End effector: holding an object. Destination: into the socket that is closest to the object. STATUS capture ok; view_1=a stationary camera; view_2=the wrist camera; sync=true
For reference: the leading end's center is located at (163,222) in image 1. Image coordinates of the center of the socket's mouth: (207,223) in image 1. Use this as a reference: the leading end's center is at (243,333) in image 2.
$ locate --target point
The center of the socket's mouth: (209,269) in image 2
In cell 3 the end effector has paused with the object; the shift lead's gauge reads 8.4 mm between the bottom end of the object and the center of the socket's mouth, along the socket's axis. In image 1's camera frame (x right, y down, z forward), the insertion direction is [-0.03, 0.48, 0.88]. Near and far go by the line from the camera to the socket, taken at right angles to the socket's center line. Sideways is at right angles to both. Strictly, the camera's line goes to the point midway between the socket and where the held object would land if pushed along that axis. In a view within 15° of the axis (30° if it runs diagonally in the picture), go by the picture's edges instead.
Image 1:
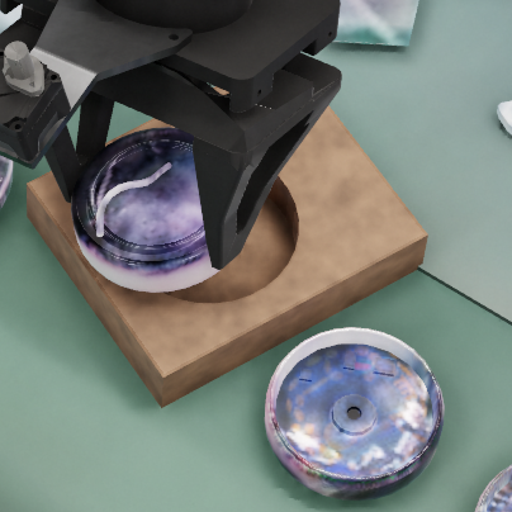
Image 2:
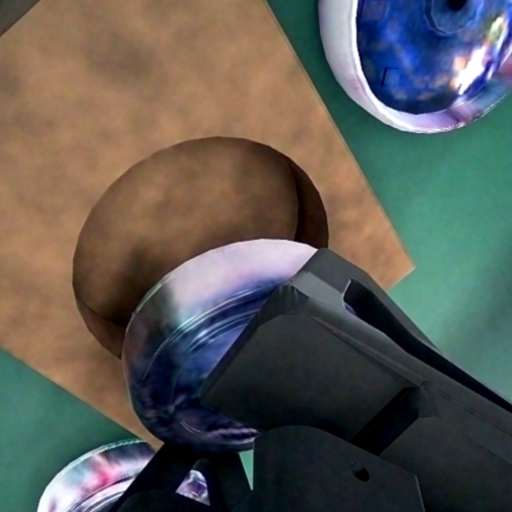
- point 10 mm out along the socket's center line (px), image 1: (208,209)
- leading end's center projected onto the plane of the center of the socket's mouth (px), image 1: (163,234)

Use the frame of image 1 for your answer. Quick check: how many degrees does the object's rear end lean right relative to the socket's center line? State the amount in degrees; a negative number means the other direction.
-10

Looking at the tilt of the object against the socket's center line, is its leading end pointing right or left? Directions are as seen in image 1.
right
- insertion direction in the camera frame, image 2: [-0.41, -0.61, 0.68]

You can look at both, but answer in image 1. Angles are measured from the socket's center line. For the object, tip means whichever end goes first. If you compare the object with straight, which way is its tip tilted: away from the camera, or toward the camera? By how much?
Toward the camera, 5 degrees

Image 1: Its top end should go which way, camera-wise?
Toward the camera.
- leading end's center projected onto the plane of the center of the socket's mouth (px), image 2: (232,316)

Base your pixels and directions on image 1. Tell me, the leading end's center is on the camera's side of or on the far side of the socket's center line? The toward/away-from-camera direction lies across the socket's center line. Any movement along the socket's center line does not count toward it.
camera's side

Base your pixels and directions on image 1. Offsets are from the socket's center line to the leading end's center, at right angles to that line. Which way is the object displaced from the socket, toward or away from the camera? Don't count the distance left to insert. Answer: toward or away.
toward
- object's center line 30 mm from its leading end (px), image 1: (152,173)
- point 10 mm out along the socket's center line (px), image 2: (223,290)
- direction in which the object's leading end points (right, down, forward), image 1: [0.13, 0.55, 0.82]

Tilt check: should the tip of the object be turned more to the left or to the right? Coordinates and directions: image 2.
left

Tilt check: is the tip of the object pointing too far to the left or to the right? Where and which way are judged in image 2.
right

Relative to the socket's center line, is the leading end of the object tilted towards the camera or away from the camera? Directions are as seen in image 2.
towards

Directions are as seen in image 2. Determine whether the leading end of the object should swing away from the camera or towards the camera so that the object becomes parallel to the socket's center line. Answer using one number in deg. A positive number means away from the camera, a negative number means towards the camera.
6
